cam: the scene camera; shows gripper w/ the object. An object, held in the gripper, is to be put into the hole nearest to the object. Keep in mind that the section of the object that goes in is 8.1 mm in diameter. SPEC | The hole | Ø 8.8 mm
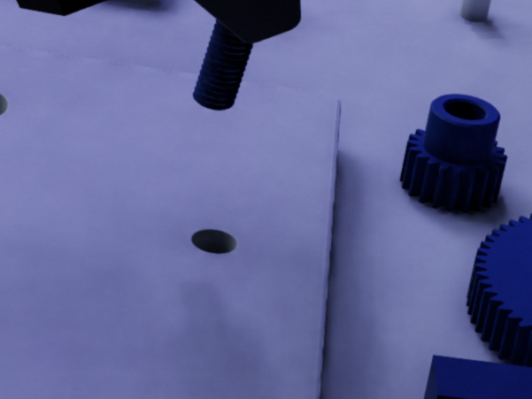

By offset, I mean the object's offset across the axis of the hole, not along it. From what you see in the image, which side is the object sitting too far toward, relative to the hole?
The left
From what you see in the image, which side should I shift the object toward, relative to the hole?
The right
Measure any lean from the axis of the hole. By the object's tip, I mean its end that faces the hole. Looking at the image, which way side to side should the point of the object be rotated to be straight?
Right
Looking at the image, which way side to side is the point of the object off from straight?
Left
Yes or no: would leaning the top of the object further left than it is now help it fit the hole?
yes
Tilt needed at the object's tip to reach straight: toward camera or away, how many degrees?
Toward, 5°
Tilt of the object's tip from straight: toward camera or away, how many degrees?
Away, 5°
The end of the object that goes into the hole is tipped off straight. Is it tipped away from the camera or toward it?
away
